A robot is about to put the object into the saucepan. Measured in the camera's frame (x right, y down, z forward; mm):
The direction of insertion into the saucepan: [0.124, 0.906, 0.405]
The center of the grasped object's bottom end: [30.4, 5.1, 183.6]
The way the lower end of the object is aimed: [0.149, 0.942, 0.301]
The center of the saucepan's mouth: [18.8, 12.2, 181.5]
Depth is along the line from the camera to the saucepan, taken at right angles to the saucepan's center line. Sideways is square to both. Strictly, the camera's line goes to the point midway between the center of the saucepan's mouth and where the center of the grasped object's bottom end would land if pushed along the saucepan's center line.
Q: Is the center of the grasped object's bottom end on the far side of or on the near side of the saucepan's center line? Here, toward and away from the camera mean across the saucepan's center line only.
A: far side
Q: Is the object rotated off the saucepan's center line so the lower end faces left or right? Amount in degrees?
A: right, 2 degrees
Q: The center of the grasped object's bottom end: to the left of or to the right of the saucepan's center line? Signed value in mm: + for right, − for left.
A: +12
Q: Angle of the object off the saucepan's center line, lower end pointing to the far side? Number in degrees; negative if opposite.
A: -6
